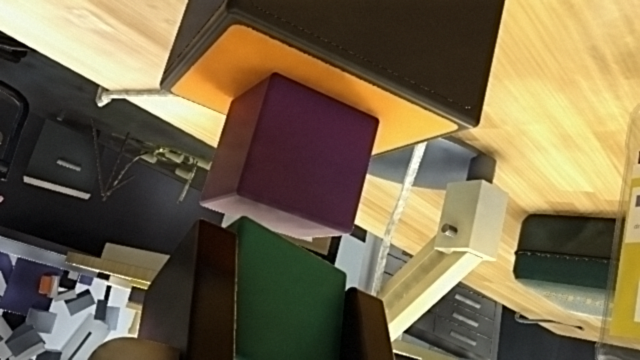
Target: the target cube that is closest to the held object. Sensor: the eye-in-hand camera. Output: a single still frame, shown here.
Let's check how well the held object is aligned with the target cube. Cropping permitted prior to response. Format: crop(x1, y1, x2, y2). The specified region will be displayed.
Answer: crop(160, 90, 430, 360)
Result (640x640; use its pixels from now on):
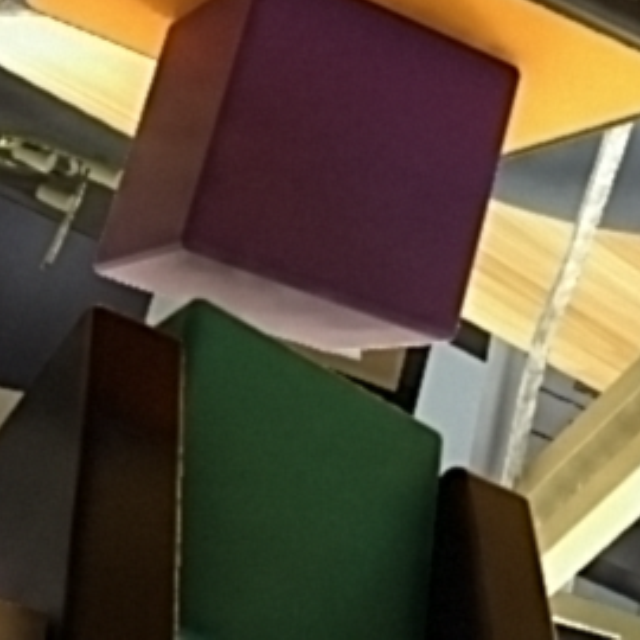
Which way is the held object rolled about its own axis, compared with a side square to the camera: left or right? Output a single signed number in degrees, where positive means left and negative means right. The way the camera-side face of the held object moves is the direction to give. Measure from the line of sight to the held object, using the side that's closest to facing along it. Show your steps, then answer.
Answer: Across its leading end, its midline runs from (105, 352) to (349, 481)
Square to the camera, that would run from (80, 392) to (383, 447)
So it's rolled about 31° right
Final answer: -31
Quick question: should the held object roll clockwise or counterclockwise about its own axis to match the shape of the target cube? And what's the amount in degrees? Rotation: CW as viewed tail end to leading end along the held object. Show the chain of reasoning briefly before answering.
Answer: Across its leading end, its midline runs from (105, 352) to (349, 481)
Matched to the target cube, that would run from (94, 362) to (362, 473)
So it's rolled about 9° clockwise
Final answer: 9° counterclockwise
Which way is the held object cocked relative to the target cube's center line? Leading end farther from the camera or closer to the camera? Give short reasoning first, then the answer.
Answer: If it were straight, the held object would be seen about 85° from end-on
It's seen about 59° from end-on
Its tail end leans 85 - 59 = 26° closer to the camera, so its leading end points farther from the camera
Final answer: Farther
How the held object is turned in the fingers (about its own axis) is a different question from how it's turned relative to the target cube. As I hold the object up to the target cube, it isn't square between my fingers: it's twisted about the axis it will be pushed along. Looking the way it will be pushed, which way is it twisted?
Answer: Clockwise
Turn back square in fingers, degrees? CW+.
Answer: -7°
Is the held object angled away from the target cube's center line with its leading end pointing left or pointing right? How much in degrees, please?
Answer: 4° left
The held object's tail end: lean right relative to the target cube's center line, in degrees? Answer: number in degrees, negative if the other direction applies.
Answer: 4
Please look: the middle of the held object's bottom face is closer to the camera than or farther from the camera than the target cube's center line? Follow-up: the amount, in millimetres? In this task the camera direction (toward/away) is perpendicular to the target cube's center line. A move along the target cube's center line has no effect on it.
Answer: 4.4 mm closer
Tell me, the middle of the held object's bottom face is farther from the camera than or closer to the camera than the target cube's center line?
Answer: Closer
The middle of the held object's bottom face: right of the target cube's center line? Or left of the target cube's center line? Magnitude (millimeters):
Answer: 0.1 mm right
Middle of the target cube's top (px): (264, 307)
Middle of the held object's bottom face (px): (233, 420)
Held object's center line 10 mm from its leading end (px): (211, 528)
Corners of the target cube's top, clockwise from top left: (86, 271), (180, 245), (459, 345), (329, 354)
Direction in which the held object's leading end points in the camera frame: [0.10, -0.76, 0.64]
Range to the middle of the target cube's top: 13.3 cm
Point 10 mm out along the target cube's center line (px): (232, 418)
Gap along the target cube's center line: 10.5 mm
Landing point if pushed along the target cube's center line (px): (267, 298)
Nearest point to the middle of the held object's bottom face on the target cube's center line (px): (231, 424)
